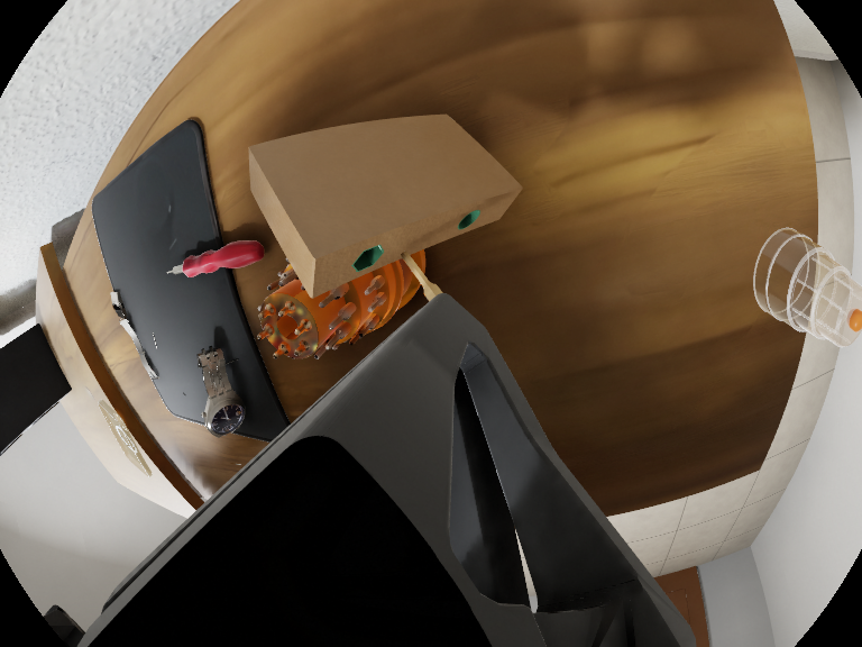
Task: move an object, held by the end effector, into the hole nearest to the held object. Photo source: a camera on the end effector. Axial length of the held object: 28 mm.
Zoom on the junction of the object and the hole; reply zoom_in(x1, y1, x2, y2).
zoom_in(330, 190, 470, 330)
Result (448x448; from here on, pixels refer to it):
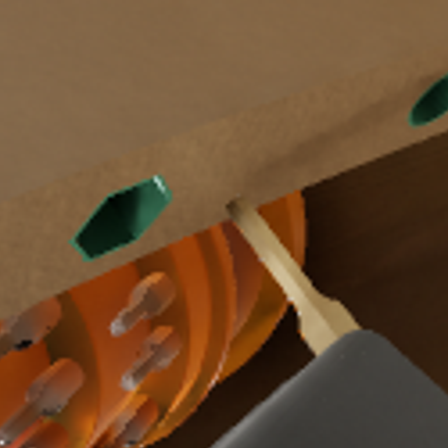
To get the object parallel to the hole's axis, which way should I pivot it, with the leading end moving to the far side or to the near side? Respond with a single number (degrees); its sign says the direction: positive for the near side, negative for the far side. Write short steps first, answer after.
Leading end at (231, 198)
10 mm back along its center line: (312, 308)
If it were straight, that would be at (311, 303)
The difference has a component of 6.1 px to the far side
At about 3.72 px/mm, that's 6.1 / 3.72 = 1.6 mm
Its rear end leans asin(1.6 / 10) = 9° that way, so its leading end points to the near side
Answer: -9
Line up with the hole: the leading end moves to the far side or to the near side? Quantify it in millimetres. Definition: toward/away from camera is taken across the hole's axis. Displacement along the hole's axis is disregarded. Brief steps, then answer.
Leading end at (231, 198), hole at (122, 219)
Gap along the axis ≈ 0.5 mm
Pushed straight in, it lands at (227, 193)
Its miss has a component of 41.2 px to the far side
Scale that way ≈ 5.73 px/mm
Offset = 41.2 / 5.73 = 7.2 mm
Answer: 7.2 mm to the near side
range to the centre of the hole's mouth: 7.2 cm
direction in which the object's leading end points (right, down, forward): [-0.59, -0.81, 0.00]
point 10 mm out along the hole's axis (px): (205, 335)
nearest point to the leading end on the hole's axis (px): (126, 225)
